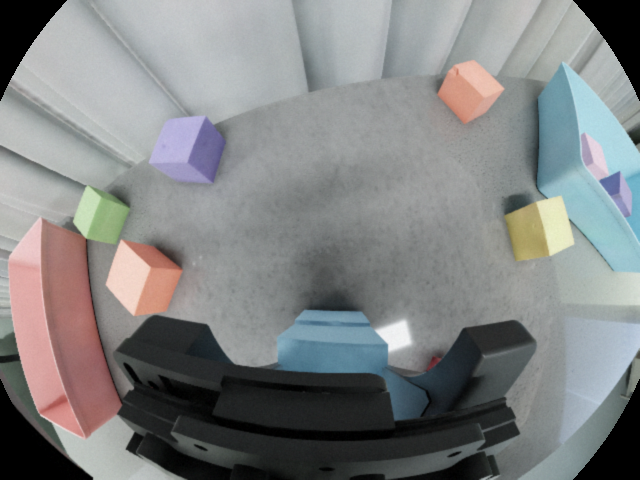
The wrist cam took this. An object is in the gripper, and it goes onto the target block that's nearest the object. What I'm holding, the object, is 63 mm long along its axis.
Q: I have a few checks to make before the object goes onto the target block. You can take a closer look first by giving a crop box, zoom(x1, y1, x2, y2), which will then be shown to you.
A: zoom(280, 290, 410, 420)
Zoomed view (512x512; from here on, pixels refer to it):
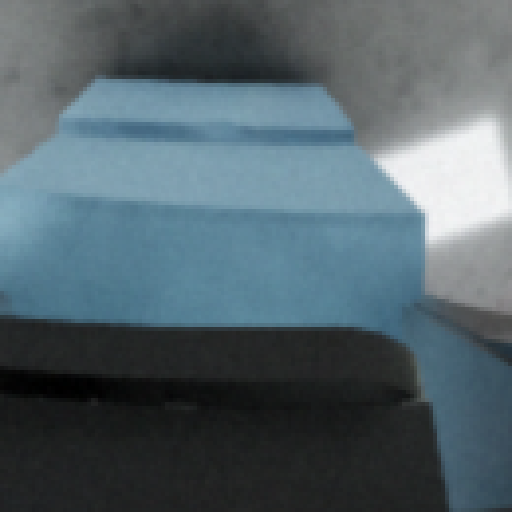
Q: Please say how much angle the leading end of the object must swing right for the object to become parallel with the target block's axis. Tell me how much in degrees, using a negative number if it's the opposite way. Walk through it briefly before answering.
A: Leading end at [201, 283]
20 mm back along its center line: [200, 313]
If it were straight, that would be at [199, 320]
The difference has a component of 0.4 px right
At about 5.63 px/mm, that's 0.4 / 5.63 = 0.1 mm
Its rear end leans asin(0.1 / 20) = 0° that way
=> 0
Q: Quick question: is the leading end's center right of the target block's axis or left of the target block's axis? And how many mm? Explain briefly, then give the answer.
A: Leading end at [201, 283], target block at [201, 274]
Gap along the axis ≈ 2.9 mm
Pushed straight on, it lands at [202, 278]
Its miss has a component of 0.6 px right
Scale that way ≈ 4.98 px/mm
Offset = 0.6 / 4.98 = 0.1 mm
=> Right, 0.1 mm
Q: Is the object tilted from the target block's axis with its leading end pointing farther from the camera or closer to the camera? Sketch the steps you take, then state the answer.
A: If it were straight, the object would be seen about 20° from end-on
It's seen about 16° from end-on
Its rear end leans 20 - 16 = 4° closer to the camera, so its leading end points farther from the camera
=> Farther
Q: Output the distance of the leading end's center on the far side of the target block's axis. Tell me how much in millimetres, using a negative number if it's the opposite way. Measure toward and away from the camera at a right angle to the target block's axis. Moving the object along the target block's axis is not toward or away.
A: 0.9
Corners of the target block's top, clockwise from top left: [57, 115], [357, 123], [337, 411], [54, 401]
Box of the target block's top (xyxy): [54, 115, 357, 411]
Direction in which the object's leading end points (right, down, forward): [0.06, 0.22, 0.97]
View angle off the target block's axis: 20°
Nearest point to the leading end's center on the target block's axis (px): [201, 278]
